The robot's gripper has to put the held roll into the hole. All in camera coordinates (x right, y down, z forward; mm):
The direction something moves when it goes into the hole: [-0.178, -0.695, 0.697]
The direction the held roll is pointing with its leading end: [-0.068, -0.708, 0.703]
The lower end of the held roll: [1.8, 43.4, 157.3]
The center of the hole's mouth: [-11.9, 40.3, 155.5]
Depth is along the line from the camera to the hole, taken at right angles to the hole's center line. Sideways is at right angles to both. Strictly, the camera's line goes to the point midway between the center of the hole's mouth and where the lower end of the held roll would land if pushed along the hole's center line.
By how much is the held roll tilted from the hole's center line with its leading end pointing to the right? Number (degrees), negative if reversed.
6
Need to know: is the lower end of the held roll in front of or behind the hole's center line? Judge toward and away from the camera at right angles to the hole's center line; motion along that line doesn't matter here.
Behind
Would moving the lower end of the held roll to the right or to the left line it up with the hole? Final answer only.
Left
